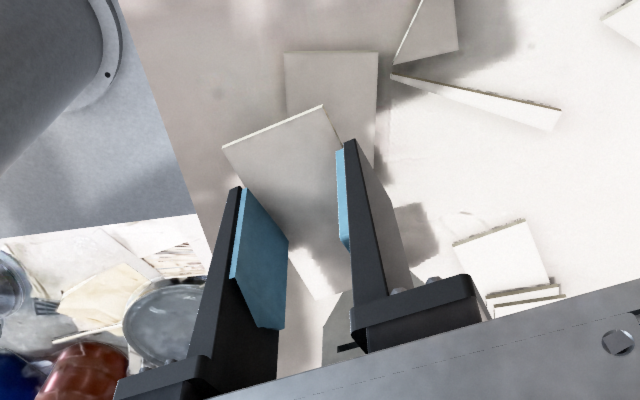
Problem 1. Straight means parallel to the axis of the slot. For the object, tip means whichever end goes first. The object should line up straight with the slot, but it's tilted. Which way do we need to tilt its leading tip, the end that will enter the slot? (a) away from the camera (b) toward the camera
a
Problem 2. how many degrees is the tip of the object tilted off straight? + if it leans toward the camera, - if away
+2°
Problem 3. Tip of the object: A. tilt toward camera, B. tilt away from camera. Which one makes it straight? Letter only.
B
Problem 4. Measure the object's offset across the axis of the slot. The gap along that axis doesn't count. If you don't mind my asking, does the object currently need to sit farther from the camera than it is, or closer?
closer
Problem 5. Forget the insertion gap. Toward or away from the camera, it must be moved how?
Toward the camera
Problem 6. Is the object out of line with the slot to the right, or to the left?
right
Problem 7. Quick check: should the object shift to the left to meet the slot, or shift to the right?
It should shift to the left.
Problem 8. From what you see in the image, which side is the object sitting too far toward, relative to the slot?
The right
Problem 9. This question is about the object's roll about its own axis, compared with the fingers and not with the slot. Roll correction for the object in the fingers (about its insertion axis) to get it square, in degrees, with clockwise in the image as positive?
2°
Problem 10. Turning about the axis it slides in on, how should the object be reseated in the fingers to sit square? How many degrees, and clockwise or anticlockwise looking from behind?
2 degrees clockwise
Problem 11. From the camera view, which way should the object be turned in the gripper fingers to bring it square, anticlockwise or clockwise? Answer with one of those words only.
clockwise
